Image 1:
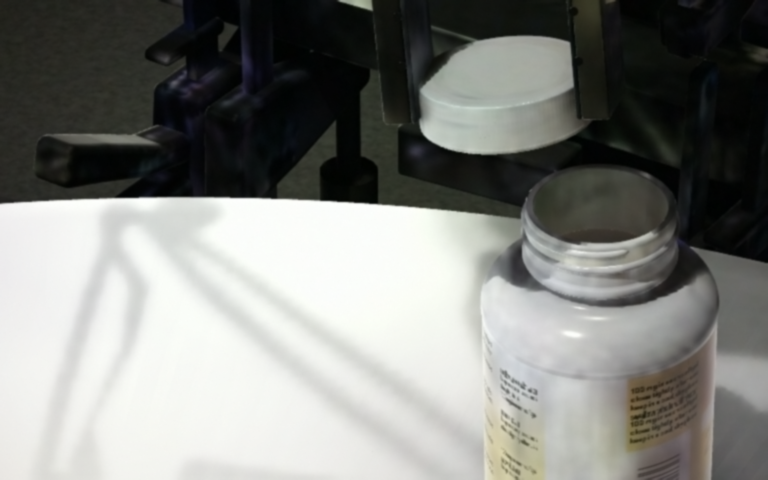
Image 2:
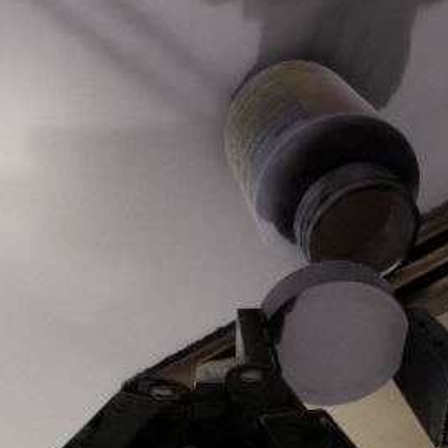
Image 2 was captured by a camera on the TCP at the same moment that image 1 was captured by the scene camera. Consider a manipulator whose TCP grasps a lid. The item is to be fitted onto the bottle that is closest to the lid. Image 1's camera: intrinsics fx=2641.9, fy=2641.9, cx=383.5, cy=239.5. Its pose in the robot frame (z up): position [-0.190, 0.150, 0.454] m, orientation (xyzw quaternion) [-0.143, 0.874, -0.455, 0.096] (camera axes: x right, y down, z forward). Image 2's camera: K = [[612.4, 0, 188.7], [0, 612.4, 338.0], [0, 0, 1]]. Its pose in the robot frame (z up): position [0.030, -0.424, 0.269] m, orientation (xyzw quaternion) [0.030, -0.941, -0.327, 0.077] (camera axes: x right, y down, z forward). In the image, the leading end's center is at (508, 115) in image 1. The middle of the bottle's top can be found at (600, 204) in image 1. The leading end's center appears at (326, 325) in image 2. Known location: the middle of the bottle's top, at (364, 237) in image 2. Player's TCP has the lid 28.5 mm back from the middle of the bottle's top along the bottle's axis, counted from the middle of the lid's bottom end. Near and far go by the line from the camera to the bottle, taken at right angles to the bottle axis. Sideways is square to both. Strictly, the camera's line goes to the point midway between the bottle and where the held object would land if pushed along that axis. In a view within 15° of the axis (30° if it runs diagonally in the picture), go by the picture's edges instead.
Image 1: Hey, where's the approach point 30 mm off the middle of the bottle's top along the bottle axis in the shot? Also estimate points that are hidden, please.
(602, 93)
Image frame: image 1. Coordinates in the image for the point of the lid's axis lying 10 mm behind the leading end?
(504, 75)
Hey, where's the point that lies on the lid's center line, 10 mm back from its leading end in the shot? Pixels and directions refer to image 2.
(333, 345)
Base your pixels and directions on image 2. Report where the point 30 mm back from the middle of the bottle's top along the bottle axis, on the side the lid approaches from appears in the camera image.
(403, 292)
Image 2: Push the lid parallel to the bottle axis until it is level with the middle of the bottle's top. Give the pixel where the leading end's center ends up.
(299, 270)
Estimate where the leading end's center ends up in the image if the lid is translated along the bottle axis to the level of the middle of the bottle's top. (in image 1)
(510, 221)
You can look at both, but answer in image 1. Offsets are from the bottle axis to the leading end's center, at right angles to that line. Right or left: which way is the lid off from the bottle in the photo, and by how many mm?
Left, 20.9 mm
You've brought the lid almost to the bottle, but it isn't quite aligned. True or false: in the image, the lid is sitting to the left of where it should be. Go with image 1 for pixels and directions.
True
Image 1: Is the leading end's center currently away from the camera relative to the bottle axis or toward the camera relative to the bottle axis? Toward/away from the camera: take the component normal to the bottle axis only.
toward
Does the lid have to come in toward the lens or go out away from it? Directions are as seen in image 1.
out
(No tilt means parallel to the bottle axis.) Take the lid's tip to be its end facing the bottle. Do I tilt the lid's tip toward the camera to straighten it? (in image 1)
No.
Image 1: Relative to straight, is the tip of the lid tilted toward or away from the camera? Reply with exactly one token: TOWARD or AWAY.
TOWARD
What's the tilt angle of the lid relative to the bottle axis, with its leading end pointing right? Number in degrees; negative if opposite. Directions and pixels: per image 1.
5
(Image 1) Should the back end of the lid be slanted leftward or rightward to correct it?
It should be slanted rightward.
